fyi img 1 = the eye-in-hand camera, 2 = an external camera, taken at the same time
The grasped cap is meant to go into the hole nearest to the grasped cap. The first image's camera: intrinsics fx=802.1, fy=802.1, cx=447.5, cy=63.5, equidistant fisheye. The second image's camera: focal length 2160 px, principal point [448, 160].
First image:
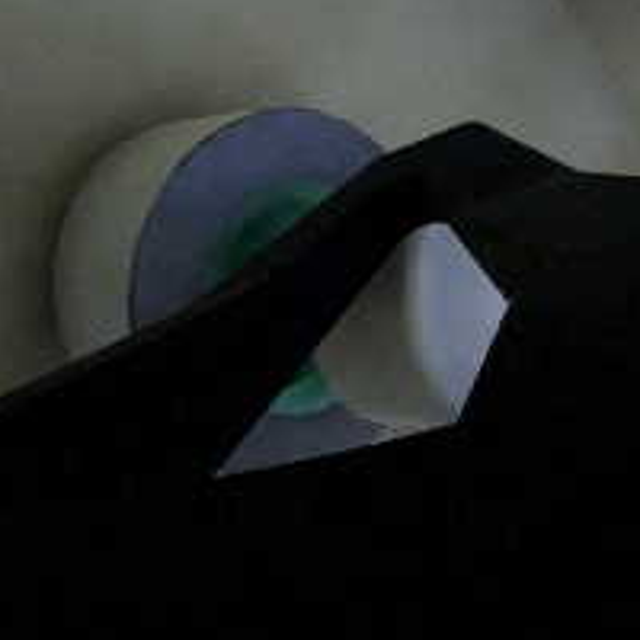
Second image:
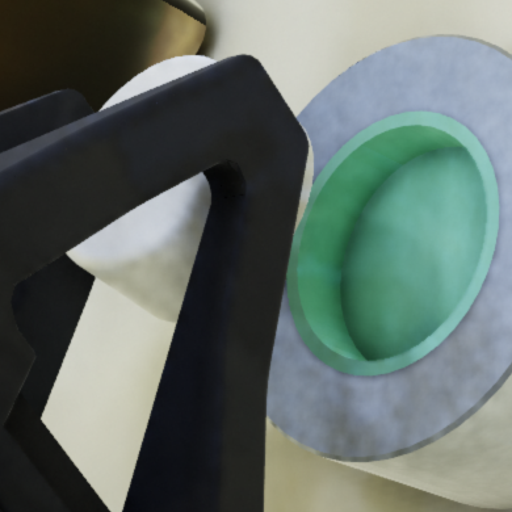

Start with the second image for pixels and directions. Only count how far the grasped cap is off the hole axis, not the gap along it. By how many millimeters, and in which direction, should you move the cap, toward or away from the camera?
3.9 mm toward the camera
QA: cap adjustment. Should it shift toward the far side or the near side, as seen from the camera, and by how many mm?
Near side, 3.9 mm
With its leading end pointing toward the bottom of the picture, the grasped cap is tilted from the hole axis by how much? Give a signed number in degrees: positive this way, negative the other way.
+10
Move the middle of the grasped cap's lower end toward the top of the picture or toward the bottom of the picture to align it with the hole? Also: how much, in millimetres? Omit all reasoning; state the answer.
Up, 5.6 mm
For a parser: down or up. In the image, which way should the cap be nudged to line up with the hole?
up
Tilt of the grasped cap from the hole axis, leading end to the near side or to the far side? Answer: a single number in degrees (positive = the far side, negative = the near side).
-5
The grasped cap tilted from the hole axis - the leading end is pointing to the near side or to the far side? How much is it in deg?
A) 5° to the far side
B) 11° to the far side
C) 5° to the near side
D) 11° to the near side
C
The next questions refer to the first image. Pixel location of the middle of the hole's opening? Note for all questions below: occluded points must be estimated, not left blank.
[305, 298]
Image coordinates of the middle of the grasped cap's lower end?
[388, 303]
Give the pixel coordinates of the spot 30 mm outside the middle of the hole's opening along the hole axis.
[450, 319]
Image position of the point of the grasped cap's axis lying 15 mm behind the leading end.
[490, 294]
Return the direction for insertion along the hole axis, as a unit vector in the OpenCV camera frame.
[-0.74, 0.12, 0.66]
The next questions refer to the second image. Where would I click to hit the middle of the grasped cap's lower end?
[221, 214]
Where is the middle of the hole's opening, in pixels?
[389, 241]
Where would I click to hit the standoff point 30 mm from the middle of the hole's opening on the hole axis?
[233, 170]
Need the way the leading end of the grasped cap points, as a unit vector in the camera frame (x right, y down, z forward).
[0.60, 0.49, 0.63]
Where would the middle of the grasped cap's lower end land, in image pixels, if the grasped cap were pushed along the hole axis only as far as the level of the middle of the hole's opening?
[353, 271]
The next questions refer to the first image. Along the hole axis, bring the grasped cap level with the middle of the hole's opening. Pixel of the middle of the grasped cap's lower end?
[271, 286]
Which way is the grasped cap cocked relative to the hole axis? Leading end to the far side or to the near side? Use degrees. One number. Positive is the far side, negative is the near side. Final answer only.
-6
